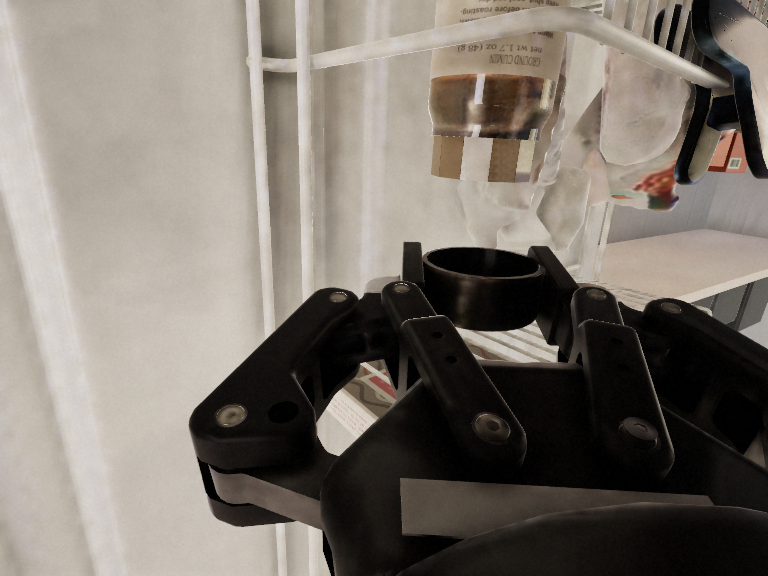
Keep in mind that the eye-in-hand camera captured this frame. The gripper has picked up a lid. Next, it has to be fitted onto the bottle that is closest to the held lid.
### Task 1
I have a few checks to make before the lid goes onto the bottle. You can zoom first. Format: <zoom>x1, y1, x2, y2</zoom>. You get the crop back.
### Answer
<zoom>370, 120, 660, 410</zoom>
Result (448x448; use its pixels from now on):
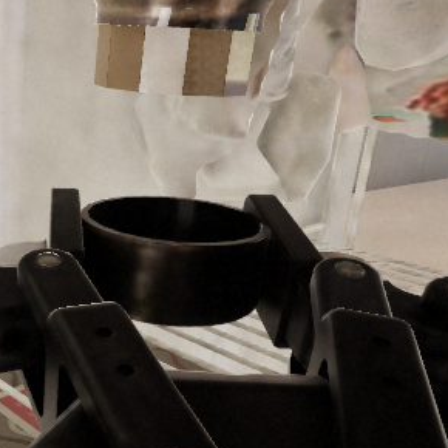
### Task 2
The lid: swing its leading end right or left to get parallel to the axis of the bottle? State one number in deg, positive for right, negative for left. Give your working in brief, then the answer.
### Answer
Leading end at (173, 217)
10 mm back along its center line: (168, 257)
If it were straight, that would be at (167, 257)
The difference has a component of 0.7 px right
At about 4.24 px/mm, that's 0.7 / 4.24 = 0.2 mm
Its tail end leans asin(0.2 / 10) = 1° that way, so its leading end points left
=> 1
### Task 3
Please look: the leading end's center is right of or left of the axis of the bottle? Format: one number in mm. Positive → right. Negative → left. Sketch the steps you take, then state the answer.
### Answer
Leading end at (173, 217), bottle at (169, 89)
Gap along the axis ≈ 27.6 mm
Pushed straight on, it lands at (188, 97)
Its miss has a component of 19.7 px right
Scale that way ≈ 4.26 px/mm
Offset = 19.7 / 4.26 = 4.6 mm
=> 4.6
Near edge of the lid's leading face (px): (171, 244)
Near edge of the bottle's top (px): (167, 94)
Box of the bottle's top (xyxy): [95, 83, 246, 96]
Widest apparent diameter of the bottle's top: 151 px
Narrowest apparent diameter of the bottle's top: 10 px
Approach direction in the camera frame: [0.05, -0.94, -0.33]
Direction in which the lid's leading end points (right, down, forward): [0.03, -0.94, -0.33]
